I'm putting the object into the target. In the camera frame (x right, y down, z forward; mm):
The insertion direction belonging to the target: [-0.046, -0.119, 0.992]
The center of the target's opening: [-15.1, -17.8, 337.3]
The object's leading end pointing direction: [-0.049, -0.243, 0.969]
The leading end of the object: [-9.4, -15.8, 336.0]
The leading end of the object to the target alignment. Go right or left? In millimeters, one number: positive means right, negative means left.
-6
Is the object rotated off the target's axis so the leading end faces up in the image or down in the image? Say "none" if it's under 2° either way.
Up
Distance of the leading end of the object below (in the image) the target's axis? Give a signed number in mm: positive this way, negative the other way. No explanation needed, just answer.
2
